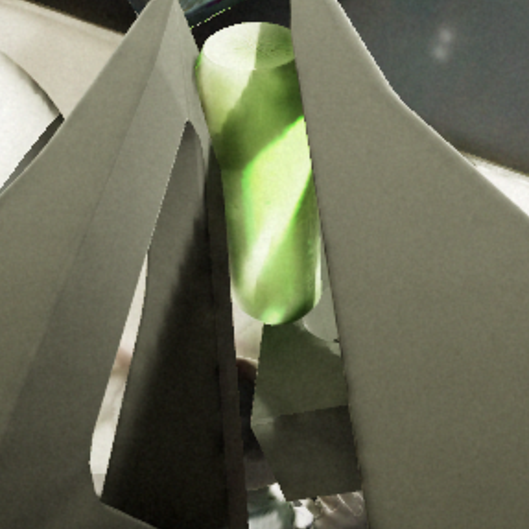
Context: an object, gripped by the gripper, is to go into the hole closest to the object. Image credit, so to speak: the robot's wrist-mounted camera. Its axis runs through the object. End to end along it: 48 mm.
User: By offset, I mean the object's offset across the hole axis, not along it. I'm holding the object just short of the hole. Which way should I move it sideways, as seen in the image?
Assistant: Right.

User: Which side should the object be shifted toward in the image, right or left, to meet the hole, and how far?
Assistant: Right, 11.3 mm

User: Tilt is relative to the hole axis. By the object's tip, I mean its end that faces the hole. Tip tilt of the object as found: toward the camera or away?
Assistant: As found, the tip is tilted 14° away from the camera.

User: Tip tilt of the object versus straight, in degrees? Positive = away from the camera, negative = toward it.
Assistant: +14°

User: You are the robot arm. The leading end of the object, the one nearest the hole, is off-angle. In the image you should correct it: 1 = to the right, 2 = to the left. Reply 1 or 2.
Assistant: 1
